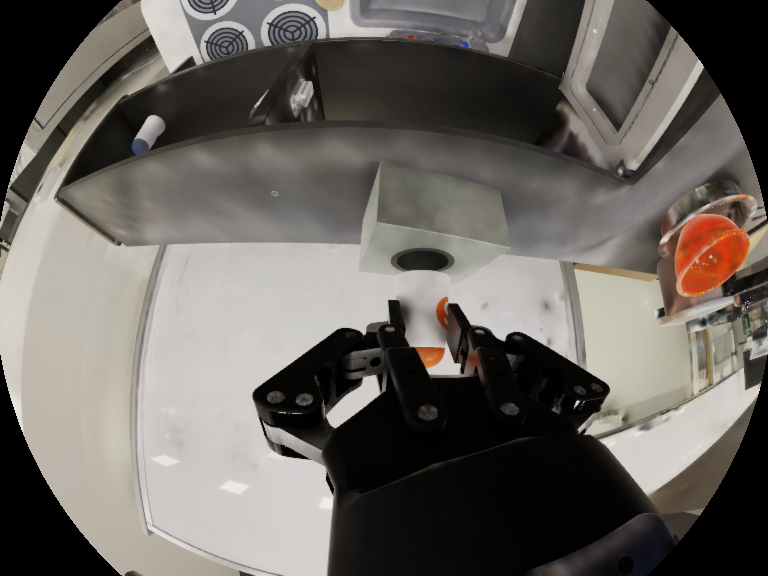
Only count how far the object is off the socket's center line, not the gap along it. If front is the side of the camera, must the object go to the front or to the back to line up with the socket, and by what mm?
To the back, 13 mm.

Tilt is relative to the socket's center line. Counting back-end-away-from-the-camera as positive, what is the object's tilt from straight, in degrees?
4 degrees
